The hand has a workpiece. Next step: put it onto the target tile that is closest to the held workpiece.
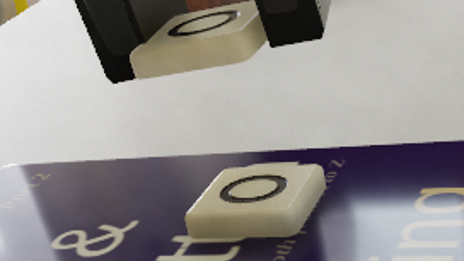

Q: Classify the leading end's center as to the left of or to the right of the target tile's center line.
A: Left

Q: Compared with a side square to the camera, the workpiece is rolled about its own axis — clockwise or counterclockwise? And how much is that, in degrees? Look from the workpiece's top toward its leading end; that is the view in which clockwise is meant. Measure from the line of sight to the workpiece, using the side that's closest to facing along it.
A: Clockwise, 26°

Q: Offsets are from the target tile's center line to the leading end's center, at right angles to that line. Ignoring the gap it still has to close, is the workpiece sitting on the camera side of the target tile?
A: Yes

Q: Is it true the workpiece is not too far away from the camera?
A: Yes

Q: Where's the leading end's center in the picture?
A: [212, 50]

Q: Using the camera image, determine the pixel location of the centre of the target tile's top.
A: [254, 188]

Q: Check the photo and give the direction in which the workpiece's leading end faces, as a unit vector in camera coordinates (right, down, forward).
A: [0.28, 0.89, 0.37]

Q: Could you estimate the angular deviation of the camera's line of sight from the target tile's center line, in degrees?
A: 67°

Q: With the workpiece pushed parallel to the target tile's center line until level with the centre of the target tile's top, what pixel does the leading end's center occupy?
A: [244, 196]
